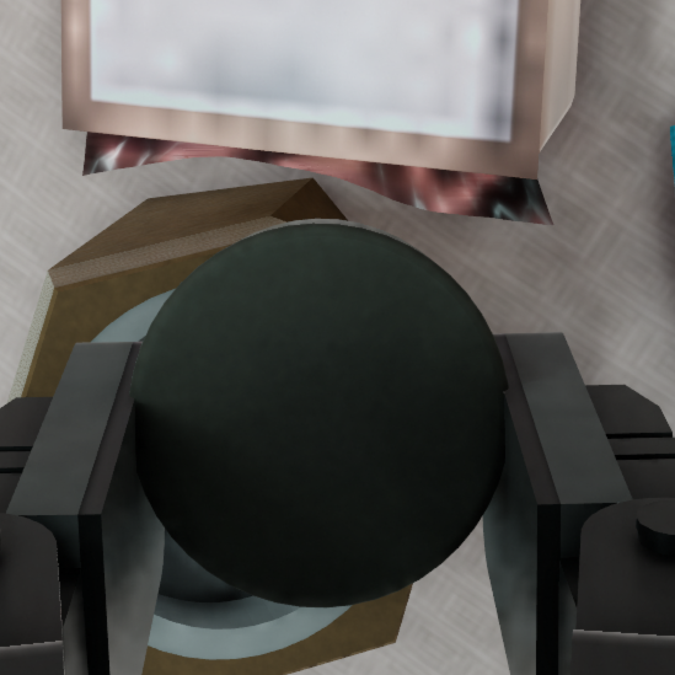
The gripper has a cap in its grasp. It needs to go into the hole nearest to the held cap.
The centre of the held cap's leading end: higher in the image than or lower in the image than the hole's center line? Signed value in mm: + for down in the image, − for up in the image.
-14.6
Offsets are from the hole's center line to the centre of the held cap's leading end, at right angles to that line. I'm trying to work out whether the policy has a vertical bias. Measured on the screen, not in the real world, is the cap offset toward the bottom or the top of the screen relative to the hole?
Top
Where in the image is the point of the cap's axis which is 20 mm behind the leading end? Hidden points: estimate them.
(319, 411)
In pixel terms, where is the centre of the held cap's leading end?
(321, 384)
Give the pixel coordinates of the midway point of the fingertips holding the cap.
(320, 469)
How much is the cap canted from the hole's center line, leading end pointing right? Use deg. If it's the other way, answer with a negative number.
11
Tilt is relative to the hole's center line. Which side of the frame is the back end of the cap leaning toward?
Left
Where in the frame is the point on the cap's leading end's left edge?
(156, 385)
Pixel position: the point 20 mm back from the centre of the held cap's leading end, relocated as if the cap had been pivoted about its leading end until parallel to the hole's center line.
(368, 421)
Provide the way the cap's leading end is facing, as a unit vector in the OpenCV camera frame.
[0.01, 0.03, 1.00]
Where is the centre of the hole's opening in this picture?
(229, 469)
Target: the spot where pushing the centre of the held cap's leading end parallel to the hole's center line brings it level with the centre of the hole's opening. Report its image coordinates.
(264, 338)
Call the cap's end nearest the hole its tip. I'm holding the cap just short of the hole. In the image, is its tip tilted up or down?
Down
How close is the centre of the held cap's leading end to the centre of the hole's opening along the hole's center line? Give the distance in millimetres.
Unclear when looking along the axis: probably 29 to 50 mm. A look from the side would settle it.
